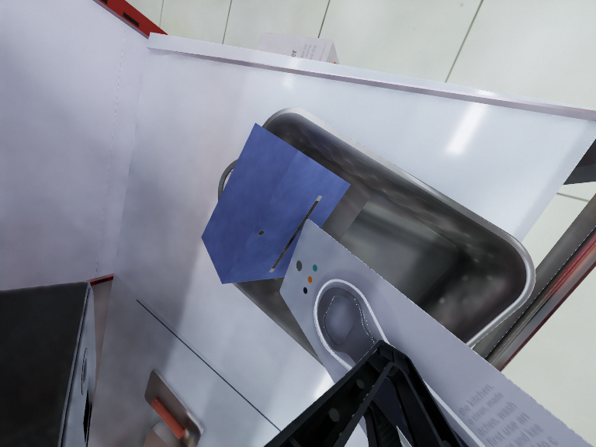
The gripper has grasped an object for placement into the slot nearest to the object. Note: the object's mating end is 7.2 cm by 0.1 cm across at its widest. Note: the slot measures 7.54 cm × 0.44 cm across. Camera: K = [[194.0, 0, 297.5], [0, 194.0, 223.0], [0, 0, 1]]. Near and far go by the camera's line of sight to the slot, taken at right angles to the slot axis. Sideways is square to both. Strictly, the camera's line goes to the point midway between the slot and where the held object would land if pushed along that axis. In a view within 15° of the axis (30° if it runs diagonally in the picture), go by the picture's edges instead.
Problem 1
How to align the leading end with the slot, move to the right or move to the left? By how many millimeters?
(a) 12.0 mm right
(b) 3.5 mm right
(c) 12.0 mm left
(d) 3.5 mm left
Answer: a

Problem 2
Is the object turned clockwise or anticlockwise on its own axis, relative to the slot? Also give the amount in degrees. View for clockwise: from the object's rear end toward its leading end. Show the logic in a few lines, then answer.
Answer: Across its leading end, its midline runs from [279, 291] to [306, 217]
Matched to the slot, that would run from [273, 291] to [312, 219]
So it's rolled about 10° anticlockwise
=> Anticlockwise, 10 deg

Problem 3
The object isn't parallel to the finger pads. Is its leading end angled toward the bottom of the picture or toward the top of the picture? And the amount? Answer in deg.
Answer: 0 deg

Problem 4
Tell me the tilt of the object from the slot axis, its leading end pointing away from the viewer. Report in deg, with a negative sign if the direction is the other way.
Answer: 13

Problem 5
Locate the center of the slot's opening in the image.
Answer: [293, 236]

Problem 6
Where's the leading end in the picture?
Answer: [292, 257]

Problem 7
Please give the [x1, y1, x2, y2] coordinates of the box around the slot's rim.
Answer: [271, 200, 318, 268]

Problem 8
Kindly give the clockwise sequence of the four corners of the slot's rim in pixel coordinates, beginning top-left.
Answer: [315, 200], [318, 201], [274, 268], [271, 268]

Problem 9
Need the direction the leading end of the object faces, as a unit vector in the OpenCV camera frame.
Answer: [-0.50, -0.45, 0.74]

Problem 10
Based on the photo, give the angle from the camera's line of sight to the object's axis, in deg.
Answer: 48 deg

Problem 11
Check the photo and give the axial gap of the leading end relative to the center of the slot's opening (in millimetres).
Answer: 15.6 mm

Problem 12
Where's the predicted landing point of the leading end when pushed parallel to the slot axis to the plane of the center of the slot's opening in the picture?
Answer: [282, 244]
